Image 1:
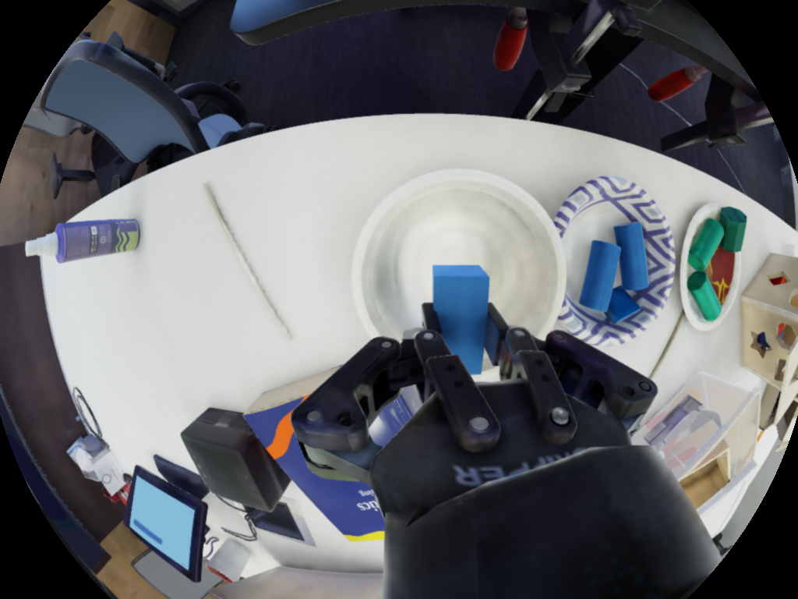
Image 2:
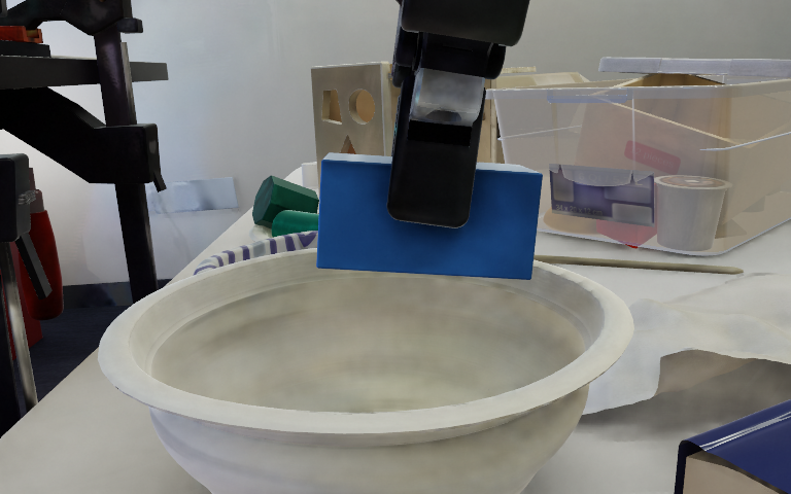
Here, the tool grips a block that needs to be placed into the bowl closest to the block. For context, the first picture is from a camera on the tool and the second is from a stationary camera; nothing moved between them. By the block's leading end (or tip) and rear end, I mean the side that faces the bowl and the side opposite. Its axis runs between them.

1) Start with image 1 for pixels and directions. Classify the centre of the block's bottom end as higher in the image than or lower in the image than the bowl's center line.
lower
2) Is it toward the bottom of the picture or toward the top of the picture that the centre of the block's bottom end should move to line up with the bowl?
up
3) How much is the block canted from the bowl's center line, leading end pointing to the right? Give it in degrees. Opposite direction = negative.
-3
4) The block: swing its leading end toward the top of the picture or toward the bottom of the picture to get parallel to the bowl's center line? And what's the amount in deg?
down, 6°
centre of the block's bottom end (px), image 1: [455, 310]
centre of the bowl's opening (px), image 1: [461, 282]
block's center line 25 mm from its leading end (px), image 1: [459, 326]
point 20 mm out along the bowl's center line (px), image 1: [464, 287]
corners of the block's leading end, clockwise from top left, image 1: [432, 264], [479, 264], [474, 351], [431, 351]
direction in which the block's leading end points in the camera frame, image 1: [0.09, -0.32, 0.94]
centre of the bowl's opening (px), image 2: [368, 305]
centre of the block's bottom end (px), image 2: [420, 263]
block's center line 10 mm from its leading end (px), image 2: [423, 229]
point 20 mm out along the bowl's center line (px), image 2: [365, 242]
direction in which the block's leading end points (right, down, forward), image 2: [-0.07, 0.98, 0.20]
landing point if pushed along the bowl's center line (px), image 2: [422, 308]
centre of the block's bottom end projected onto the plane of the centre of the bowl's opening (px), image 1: [453, 305]
